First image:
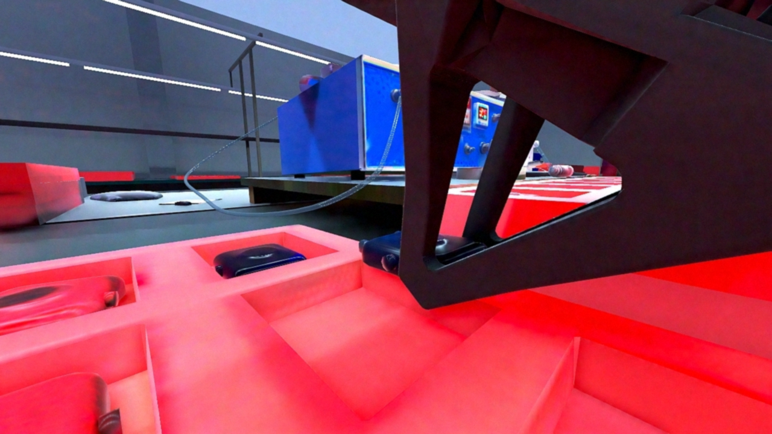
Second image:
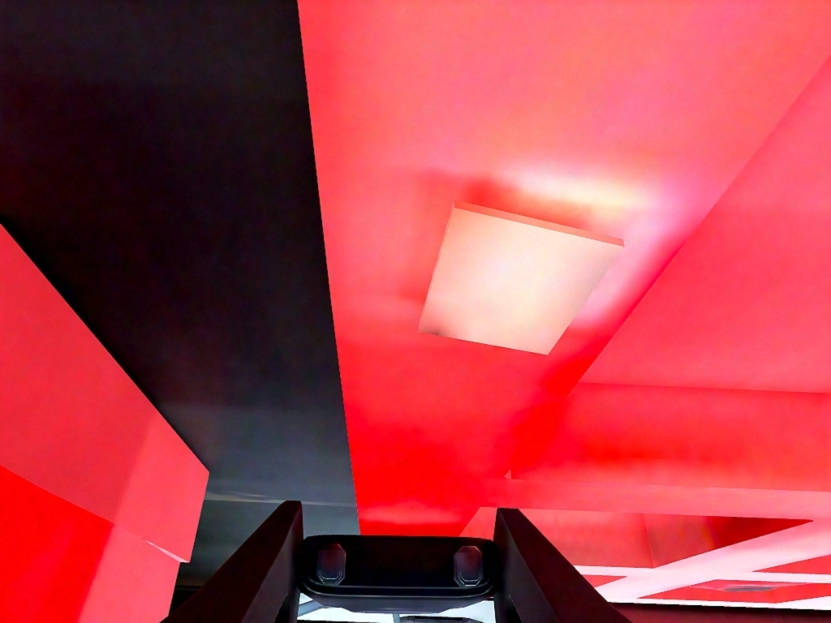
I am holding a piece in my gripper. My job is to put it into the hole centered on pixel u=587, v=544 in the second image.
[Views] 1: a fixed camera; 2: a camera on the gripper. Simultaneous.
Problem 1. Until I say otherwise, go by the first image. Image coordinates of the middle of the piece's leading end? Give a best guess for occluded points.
(422, 263)
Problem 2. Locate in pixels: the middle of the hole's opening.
(363, 301)
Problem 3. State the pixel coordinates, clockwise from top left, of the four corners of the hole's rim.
(238, 294), (362, 258), (504, 309), (364, 426)
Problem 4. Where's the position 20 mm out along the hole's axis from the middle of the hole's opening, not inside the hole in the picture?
(361, 234)
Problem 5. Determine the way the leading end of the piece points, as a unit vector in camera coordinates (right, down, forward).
[0.03, 0.99, 0.17]
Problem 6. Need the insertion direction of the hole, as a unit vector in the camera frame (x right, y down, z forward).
[0.01, 0.99, 0.17]
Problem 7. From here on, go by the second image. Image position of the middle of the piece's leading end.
(397, 550)
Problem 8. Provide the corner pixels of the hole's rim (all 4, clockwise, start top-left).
(477, 503), (819, 517), (654, 568), (441, 560)
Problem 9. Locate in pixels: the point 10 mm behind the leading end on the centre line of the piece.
(395, 609)
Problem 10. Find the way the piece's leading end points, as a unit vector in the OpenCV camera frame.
[0.01, -0.88, 0.47]
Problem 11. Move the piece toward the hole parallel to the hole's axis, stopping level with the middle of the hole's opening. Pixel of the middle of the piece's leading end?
(397, 541)
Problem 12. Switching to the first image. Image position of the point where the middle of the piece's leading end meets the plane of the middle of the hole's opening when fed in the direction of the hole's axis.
(422, 267)
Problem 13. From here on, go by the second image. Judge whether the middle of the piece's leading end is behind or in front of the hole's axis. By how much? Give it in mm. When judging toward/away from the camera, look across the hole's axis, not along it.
0.3 mm behind
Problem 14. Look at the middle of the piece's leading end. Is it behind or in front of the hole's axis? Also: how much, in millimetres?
0.3 mm behind
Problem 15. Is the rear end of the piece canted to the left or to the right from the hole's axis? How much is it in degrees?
1° right
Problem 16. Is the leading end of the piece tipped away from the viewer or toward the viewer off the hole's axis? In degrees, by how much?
1° toward
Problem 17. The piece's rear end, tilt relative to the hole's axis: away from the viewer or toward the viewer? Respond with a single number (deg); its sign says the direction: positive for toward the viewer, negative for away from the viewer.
-1
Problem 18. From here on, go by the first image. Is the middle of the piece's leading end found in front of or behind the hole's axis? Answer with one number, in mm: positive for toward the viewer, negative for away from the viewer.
-29.1
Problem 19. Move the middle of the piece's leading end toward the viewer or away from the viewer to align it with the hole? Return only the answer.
Toward
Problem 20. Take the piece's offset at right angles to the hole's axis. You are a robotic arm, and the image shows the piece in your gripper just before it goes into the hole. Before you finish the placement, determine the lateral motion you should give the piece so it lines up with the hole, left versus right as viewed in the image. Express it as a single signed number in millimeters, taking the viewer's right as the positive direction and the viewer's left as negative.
-19.8 mm
